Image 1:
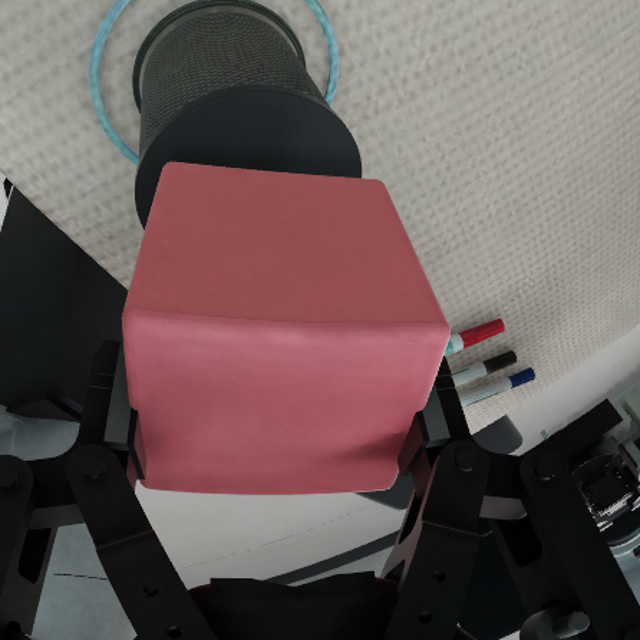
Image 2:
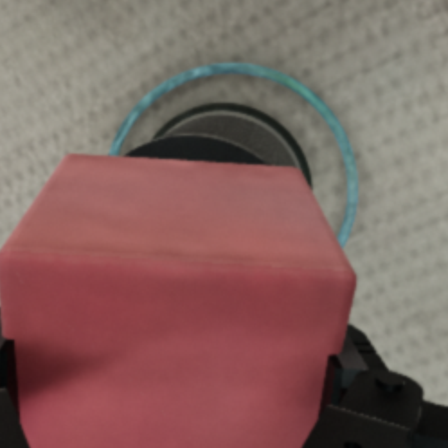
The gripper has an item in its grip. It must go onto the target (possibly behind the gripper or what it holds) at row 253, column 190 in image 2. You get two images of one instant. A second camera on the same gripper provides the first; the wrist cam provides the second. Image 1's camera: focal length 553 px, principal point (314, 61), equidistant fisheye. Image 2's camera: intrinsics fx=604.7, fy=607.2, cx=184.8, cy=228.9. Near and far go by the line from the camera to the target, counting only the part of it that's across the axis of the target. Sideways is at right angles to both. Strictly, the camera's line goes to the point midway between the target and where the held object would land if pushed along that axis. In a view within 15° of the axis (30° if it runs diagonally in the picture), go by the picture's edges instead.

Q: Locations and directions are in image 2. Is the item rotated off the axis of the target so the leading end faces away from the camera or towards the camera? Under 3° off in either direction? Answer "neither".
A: neither
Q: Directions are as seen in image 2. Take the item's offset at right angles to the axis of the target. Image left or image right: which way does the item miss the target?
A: Image left
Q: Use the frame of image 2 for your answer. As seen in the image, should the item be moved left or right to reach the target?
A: Right
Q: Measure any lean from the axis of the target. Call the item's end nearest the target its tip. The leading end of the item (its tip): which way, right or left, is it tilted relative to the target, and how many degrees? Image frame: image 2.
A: Left, 11.5°
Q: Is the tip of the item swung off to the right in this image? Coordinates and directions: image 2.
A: No.
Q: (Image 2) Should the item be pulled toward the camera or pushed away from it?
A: pushed
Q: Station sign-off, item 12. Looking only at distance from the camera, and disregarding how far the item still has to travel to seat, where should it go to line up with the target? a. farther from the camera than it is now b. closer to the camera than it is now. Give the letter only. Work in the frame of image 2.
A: a
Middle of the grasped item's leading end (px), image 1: (268, 263)
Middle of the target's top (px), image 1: (252, 196)
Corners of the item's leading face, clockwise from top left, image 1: (164, 158), (392, 177), (352, 339), (162, 328)
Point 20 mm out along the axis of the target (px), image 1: (263, 231)
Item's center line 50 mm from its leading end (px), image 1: (277, 379)
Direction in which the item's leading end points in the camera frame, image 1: [-0.11, -0.30, 0.95]
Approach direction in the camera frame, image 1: [-0.27, -0.40, 0.88]
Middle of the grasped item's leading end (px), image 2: (173, 264)
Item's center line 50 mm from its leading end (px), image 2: (167, 358)
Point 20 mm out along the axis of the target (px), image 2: (180, 272)
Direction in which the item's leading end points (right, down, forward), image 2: [0.01, -0.39, 0.92]
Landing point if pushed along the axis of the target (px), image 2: (190, 236)
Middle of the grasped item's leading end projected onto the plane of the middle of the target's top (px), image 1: (252, 209)
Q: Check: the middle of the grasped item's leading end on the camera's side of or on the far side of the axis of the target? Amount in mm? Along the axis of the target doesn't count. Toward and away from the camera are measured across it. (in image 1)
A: Far side, 5.9 mm
